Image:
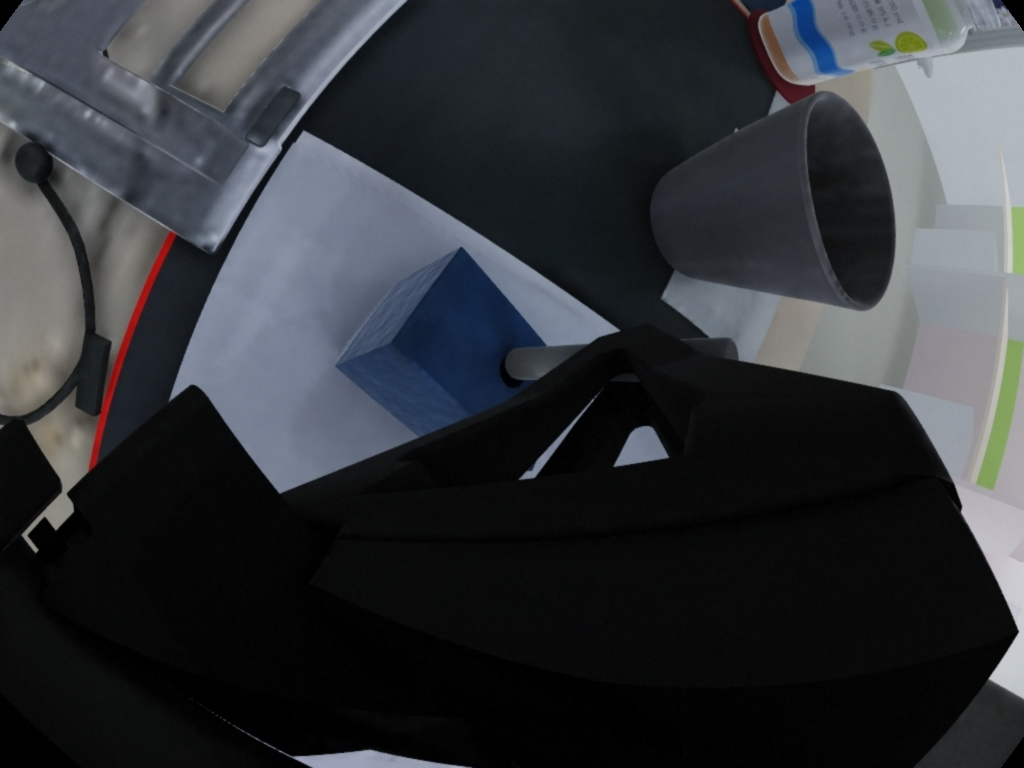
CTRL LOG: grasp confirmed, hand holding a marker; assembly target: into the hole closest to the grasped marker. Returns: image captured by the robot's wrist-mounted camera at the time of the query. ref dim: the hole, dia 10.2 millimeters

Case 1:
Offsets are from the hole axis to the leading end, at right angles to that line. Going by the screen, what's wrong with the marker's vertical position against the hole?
It's high
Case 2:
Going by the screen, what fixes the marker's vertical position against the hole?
Bring it lower
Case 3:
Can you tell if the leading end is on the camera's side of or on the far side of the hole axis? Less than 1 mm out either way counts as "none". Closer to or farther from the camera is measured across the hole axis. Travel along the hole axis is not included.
far side
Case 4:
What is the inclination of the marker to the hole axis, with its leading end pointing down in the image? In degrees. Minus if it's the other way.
-7
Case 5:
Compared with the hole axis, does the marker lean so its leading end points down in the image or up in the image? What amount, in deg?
7° up
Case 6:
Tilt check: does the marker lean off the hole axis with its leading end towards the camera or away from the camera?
away
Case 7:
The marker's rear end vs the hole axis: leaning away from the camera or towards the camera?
towards
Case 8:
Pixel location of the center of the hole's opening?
(512, 371)
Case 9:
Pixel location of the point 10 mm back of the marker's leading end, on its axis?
(539, 363)
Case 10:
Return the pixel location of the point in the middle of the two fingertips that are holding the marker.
(634, 355)
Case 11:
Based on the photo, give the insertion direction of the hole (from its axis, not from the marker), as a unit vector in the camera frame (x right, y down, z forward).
[-0.71, 0.12, 0.69]
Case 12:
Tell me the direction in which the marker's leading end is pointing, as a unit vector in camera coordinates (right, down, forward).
[-0.65, -0.02, 0.76]
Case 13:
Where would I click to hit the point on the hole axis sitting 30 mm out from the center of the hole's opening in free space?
(598, 354)
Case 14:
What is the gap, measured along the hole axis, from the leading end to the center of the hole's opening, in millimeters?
0.8
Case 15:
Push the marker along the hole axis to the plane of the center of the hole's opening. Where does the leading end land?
(513, 364)
